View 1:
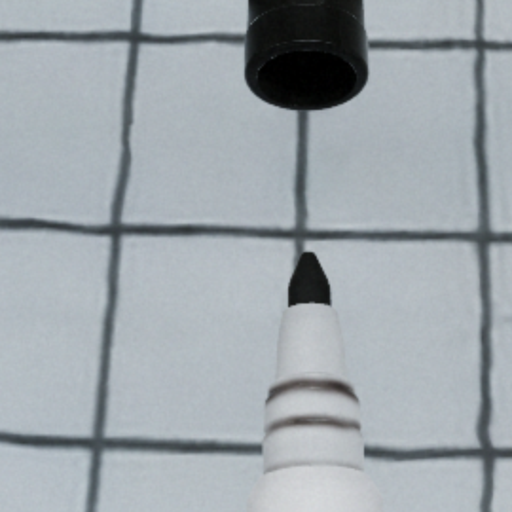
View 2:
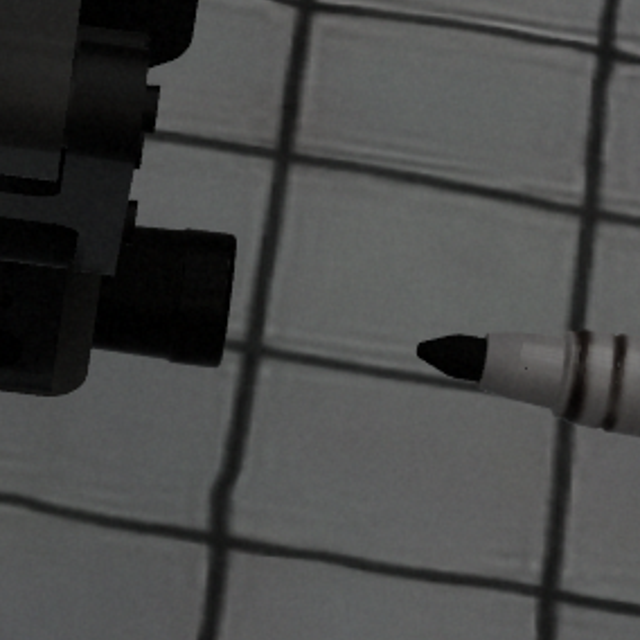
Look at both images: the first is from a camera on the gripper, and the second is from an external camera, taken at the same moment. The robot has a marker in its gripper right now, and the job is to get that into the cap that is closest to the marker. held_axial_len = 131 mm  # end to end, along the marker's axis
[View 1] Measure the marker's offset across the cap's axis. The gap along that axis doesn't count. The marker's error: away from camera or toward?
Away from the camera.

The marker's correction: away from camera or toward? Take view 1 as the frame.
Toward the camera.

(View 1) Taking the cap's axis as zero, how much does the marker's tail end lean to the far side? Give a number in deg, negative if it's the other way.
4.4

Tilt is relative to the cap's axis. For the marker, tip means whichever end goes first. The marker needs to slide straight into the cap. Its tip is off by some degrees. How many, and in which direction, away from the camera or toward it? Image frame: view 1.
4.4 degrees, toward the camera.

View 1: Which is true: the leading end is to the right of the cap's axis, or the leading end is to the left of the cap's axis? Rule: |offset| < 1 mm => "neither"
neither

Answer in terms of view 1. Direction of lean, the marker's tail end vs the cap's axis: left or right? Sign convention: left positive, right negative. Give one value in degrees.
-0.6
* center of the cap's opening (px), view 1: (306, 79)
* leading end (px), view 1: (308, 252)
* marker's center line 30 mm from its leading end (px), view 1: (314, 486)
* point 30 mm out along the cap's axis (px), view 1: (309, 288)
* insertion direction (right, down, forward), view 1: [-0.02, -0.90, 0.45]
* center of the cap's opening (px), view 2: (228, 301)
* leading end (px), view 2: (417, 349)
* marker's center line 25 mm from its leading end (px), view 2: (620, 383)
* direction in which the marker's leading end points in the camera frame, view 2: [-0.97, -0.17, -0.15]
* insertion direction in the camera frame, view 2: [-0.99, -0.12, -0.09]
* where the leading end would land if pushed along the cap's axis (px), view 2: (225, 325)
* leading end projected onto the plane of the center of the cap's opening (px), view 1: (306, 96)

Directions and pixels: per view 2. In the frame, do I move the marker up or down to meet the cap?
up

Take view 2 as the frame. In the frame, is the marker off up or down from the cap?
down

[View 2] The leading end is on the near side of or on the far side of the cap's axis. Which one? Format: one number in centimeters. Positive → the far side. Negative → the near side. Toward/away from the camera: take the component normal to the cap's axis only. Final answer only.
0.3

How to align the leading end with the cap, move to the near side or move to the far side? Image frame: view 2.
near side

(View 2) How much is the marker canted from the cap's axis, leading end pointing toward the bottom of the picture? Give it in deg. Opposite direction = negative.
-2.6

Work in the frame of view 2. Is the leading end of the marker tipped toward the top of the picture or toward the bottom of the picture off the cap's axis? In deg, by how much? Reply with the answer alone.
up, 2.6 degrees
